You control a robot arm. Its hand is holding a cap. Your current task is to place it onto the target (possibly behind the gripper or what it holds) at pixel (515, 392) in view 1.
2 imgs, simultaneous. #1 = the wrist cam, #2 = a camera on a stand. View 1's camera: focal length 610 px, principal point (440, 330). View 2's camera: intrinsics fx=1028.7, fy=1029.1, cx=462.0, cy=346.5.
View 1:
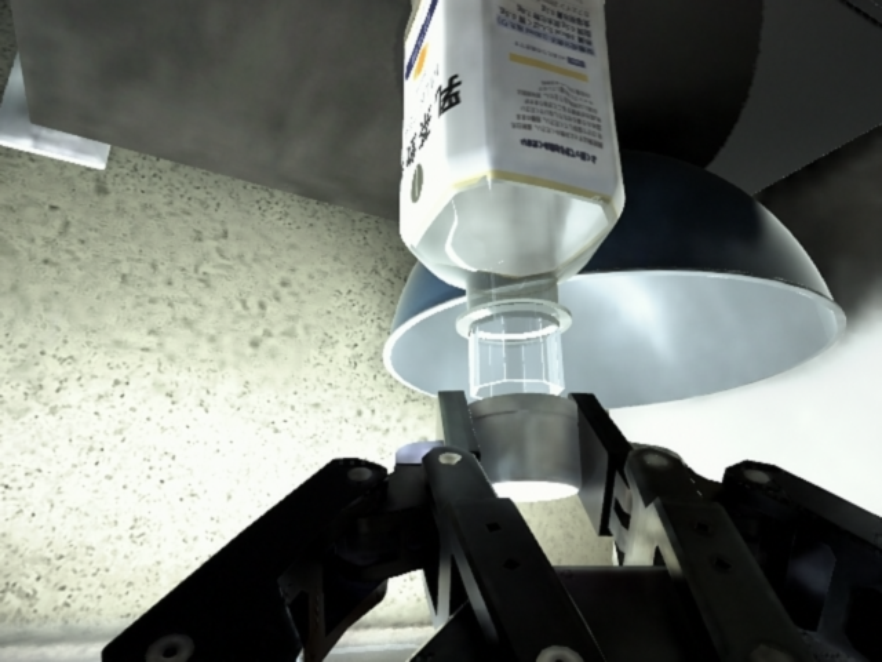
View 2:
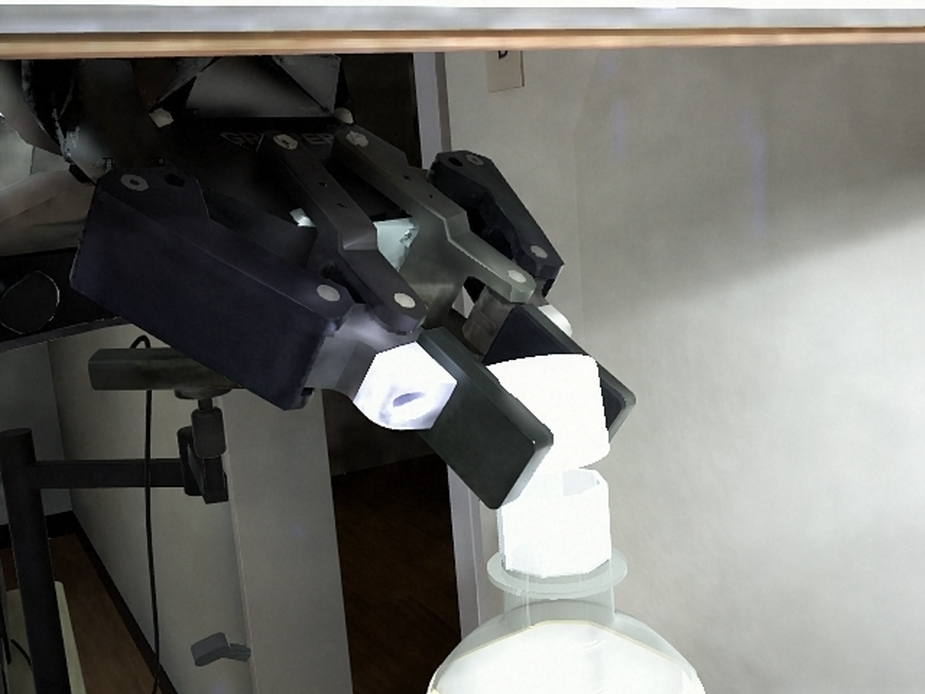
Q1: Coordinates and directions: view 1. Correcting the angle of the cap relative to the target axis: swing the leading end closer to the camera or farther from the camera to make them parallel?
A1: closer

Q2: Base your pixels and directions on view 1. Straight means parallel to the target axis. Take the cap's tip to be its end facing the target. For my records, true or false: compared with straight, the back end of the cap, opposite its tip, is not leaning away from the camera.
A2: True

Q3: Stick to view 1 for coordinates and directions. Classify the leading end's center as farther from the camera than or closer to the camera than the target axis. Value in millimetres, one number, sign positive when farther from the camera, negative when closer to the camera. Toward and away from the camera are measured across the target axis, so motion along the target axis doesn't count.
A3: -1.9
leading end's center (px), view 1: (518, 411)
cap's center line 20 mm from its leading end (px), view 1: (522, 486)
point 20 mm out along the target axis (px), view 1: (519, 465)
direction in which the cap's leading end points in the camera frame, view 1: [0.00, -0.90, 0.43]
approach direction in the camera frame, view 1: [0.00, -0.94, 0.35]
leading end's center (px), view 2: (541, 457)
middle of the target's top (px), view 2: (549, 482)
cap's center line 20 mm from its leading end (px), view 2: (530, 372)
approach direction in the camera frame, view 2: [0.07, 0.98, 0.18]
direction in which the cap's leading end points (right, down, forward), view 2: [0.14, 0.98, 0.13]
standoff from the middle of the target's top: 5.7 mm
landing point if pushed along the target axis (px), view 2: (543, 481)
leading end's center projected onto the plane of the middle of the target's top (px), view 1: (517, 390)
